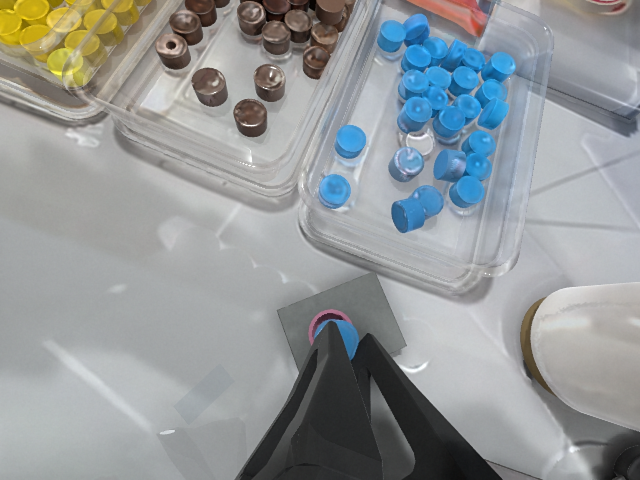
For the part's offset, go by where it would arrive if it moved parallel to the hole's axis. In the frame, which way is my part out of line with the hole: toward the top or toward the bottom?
bottom
